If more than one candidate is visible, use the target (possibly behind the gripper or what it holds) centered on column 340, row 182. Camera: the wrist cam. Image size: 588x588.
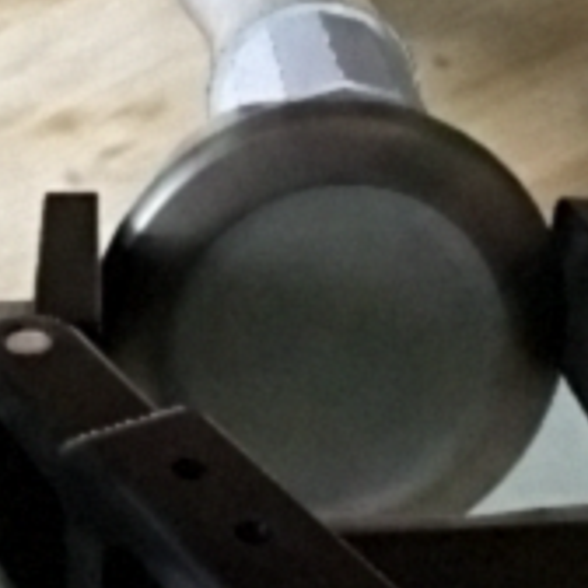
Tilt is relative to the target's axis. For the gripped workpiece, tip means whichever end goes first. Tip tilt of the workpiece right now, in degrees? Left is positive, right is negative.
+5°
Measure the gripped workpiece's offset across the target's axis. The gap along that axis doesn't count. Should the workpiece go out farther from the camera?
Yes
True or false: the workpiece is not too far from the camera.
True
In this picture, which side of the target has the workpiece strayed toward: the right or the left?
It has strayed toward the left.
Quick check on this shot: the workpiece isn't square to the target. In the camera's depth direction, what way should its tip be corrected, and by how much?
Toward the camera, 14°
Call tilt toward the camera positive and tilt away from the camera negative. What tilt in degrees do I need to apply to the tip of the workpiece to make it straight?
+14°
